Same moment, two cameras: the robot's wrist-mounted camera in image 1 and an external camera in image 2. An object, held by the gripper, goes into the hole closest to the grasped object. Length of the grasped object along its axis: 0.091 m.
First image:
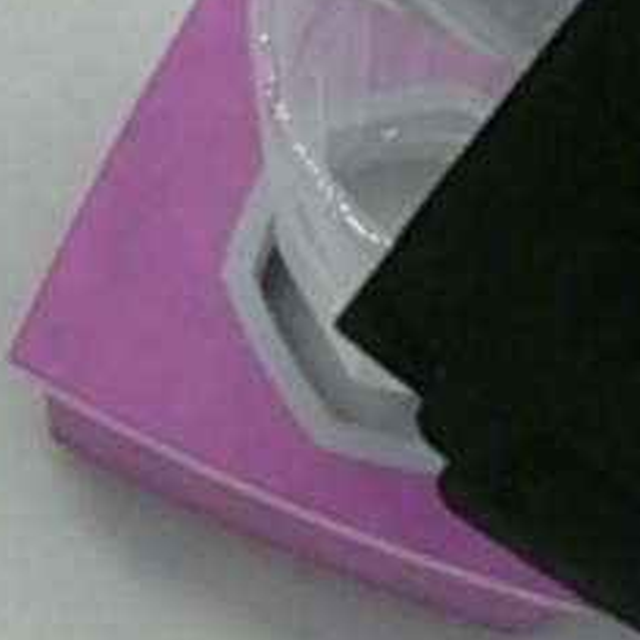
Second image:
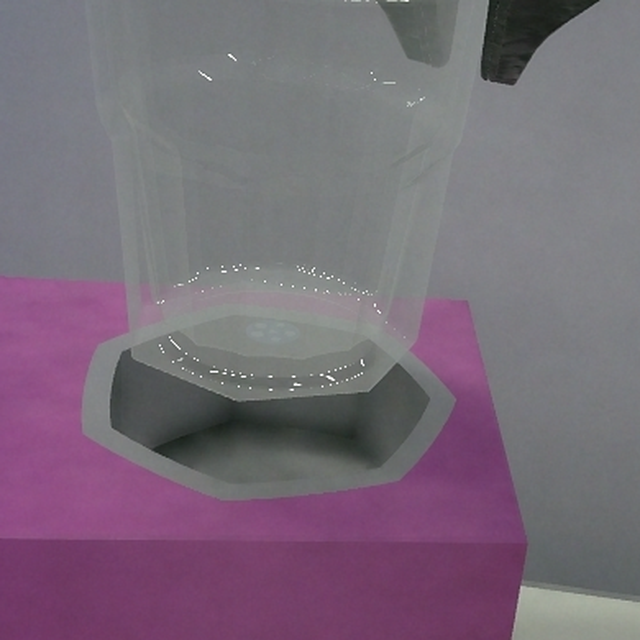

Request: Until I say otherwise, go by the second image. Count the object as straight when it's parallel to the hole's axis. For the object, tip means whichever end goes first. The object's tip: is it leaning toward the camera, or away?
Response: toward

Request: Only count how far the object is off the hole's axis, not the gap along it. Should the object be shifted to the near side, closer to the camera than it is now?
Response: Yes
